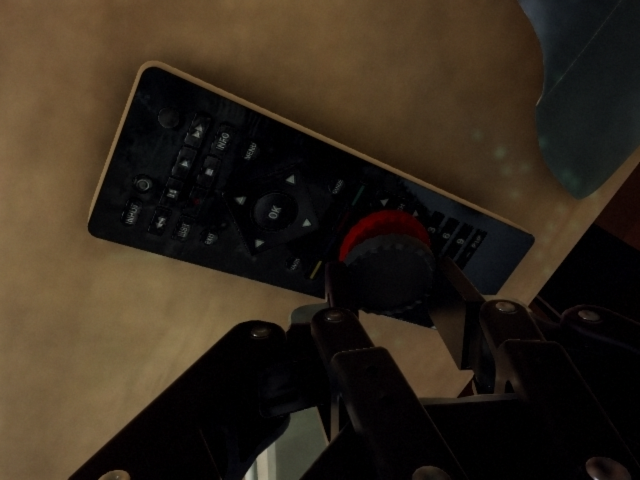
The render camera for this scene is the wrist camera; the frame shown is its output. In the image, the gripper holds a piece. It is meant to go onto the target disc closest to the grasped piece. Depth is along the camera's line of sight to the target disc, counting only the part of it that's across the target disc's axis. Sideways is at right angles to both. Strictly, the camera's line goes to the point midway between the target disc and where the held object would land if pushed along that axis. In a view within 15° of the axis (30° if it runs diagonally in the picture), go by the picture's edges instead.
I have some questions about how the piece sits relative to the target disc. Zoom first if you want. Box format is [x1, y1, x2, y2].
[290, 170, 500, 380]
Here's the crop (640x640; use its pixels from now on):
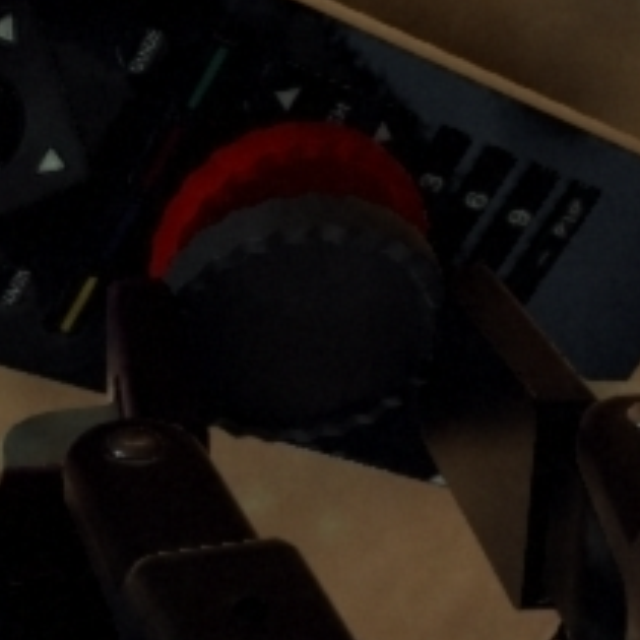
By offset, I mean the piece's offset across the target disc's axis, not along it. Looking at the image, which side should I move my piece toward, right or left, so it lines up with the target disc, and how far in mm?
Right, 3 mm
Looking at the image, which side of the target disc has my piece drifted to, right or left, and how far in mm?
Left, 3 mm
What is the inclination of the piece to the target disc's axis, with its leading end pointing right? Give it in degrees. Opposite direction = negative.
16
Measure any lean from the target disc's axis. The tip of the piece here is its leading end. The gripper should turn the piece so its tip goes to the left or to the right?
So the tip goes to the left.
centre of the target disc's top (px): (300, 268)
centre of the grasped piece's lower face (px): (295, 303)
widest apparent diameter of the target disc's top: 285 px
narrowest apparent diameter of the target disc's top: 216 px
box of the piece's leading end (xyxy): [150, 189, 440, 404]
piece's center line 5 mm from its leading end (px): (302, 334)
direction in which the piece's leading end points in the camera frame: [-0.06, -0.63, 0.77]
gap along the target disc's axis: 6 mm
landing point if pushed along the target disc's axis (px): (276, 277)
